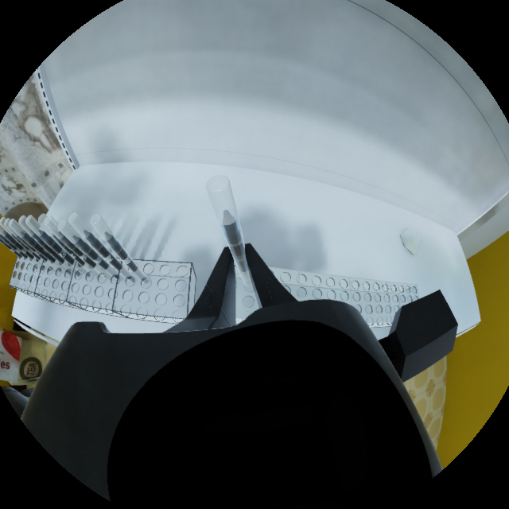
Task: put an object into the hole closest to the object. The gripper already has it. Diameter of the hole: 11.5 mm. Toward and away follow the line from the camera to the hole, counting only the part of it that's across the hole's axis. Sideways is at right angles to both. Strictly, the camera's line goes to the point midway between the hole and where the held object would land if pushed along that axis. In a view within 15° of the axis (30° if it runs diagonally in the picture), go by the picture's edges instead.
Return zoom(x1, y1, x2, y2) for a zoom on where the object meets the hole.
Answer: zoom(200, 240, 300, 340)
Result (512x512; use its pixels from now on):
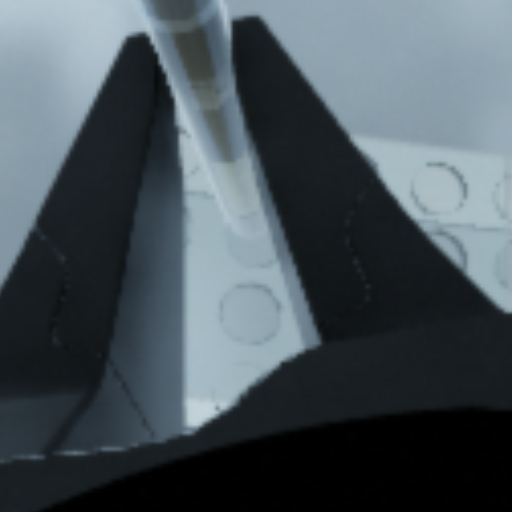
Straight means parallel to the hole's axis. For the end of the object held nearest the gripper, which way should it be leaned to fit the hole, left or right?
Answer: right
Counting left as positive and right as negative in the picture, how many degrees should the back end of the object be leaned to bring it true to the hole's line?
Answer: -11.4°
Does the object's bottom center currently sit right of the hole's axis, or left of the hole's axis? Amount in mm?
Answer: left, 3.1 mm
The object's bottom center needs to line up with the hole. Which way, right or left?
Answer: right
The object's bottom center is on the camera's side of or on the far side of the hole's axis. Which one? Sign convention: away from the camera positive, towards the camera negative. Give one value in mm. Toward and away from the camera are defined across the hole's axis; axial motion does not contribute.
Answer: 1.1
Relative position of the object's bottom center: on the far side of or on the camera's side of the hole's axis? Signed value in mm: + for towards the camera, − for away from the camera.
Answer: -1.1
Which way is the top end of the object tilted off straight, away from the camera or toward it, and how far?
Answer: Toward the camera, 7.1 degrees
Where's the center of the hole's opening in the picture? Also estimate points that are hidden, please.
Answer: (257, 237)
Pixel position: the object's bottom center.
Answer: (250, 214)
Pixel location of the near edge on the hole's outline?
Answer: (245, 263)
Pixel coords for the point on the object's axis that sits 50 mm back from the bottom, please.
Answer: (217, 114)
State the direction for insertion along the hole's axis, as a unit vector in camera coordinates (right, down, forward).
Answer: [-0.16, 0.45, 0.88]
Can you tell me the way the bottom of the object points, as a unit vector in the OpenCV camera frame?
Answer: [0.07, 0.42, 0.91]
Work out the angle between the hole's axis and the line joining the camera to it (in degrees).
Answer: 19.2 deg
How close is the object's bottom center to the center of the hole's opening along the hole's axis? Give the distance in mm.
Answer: 7.8 mm
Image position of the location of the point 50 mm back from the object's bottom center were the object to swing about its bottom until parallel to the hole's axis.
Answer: (296, 104)
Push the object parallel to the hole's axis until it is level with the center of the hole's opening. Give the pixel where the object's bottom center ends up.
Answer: (245, 226)
